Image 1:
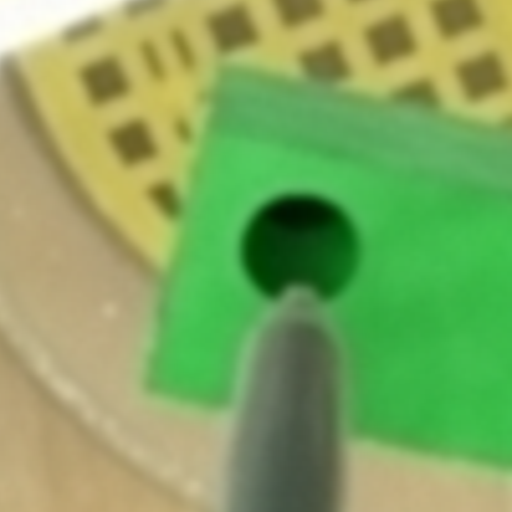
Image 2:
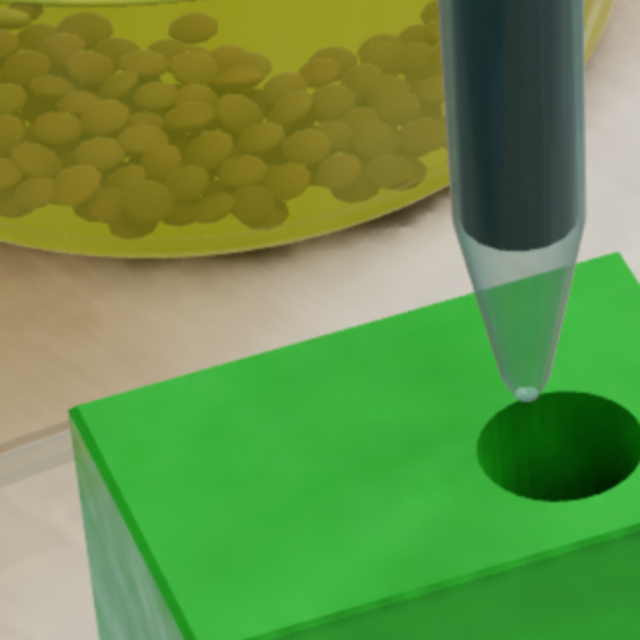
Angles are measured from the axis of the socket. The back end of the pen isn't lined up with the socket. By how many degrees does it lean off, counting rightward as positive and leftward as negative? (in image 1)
-2°

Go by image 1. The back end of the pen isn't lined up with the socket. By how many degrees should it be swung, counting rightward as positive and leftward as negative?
+2°

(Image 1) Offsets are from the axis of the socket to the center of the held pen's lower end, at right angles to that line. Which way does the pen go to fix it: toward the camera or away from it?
Toward the camera, 5 mm.
